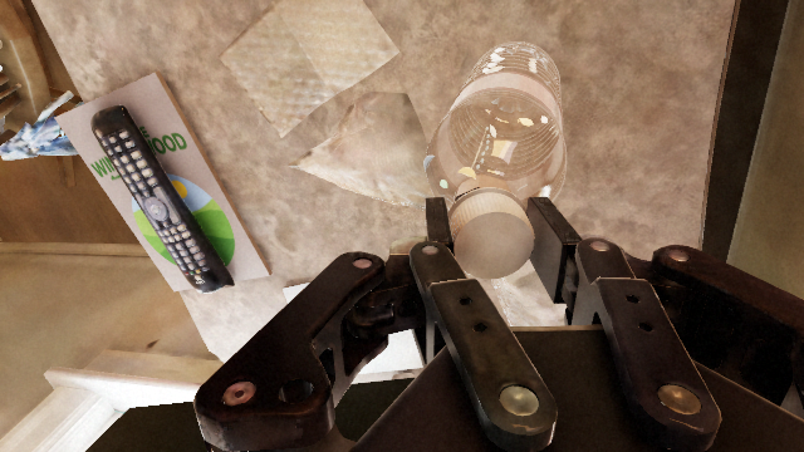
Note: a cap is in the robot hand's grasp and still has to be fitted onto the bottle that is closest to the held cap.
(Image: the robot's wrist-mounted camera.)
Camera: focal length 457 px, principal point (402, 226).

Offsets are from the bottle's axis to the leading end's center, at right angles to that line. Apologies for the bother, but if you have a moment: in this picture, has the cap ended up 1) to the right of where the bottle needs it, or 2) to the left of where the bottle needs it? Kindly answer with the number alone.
1
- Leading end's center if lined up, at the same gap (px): (478, 225)
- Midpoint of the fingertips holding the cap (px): (484, 221)
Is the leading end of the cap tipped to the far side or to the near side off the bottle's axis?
Far side
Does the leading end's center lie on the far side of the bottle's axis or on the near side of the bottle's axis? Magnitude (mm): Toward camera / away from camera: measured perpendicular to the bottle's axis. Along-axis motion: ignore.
1 mm to the near side
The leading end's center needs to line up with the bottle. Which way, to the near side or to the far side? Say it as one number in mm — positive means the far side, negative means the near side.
1
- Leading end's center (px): (486, 225)
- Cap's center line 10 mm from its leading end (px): (490, 238)
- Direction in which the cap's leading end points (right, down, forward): [0.00, -0.48, 0.88]
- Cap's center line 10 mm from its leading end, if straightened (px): (482, 239)
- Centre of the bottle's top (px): (481, 215)
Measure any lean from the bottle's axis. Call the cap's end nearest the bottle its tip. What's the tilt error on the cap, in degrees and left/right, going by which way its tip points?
15° left
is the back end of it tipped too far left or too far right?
right
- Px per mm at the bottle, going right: 2.7
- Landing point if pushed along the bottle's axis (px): (488, 215)
